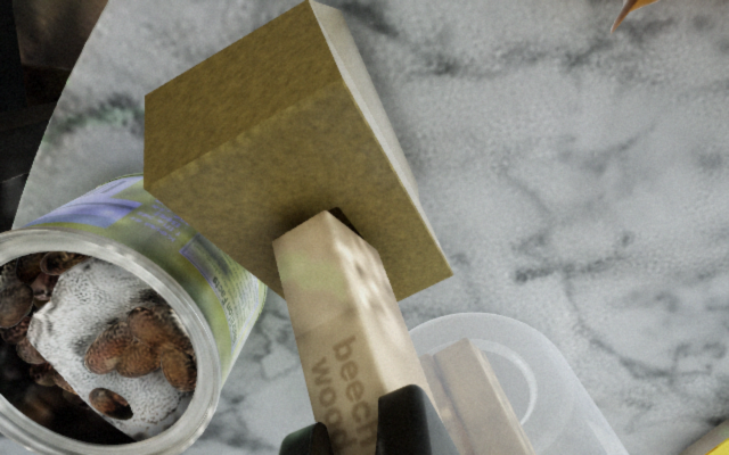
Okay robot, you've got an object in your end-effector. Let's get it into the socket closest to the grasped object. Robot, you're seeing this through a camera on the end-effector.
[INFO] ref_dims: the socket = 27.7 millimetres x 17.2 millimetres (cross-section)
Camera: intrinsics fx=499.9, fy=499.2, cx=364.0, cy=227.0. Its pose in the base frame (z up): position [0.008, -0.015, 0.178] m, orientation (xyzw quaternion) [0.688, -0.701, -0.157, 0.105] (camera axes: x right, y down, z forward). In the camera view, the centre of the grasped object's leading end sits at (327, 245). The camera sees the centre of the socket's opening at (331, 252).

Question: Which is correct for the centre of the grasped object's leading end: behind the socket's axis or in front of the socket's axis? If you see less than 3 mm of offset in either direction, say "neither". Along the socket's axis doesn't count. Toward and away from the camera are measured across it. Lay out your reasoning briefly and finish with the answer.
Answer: Leading end at (327, 245), socket at (331, 252)
Gap along the axis ≈ 3.0 mm
Pushed straight in, it lands at (324, 235)
Its miss has a component of 18.1 px toward the viewer
Scale that way ≈ 2.59 px/mm
Offset = 18.1 / 2.59 = 7.0 mm
=> in front
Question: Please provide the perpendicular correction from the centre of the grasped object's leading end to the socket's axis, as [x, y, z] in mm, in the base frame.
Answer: [-6.0, -0.7, -3.6]
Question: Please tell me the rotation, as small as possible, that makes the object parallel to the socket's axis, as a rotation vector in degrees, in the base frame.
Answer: [-2, 6, 1]
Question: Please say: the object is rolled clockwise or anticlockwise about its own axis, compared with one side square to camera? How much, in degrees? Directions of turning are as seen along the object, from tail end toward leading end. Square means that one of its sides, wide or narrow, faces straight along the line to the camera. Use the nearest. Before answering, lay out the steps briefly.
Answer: Across its leading end, its midline runs from (302, 260) to (353, 230)
Square to the camera, that would run from (297, 255) to (357, 236)
So it's rolled about 23° anticlockwise
=> anticlockwise, 23°
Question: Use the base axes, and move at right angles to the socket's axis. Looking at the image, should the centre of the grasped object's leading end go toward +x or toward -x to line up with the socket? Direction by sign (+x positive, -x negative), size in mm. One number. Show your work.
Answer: Move to the right ≈ 0.3 mm, along [0.20, -0.95, -0.24]
Move away from the viewer ≈ 7.0 mm, along [-0.86, -0.06, -0.50]
x: 0.3 × 0.2 + 7.0 × -0.86 = -6.0 mm
=> -6.0
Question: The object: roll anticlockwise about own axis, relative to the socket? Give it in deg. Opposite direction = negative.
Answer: 7
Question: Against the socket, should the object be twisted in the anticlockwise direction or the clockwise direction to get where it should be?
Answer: clockwise
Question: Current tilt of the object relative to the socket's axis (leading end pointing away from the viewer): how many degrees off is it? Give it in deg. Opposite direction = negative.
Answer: -6
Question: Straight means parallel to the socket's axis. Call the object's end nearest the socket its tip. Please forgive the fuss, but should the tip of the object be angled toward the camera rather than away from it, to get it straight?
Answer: No
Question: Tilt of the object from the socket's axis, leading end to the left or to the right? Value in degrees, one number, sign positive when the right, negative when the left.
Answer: -1
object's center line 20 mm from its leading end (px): (352, 323)
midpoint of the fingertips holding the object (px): (373, 452)
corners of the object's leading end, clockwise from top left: (269, 240), (325, 207), (377, 249), (329, 276)
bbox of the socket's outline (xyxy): [271, 205, 382, 291]
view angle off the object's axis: 58°
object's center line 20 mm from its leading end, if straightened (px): (349, 319)
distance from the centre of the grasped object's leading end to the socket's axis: 7.0 mm
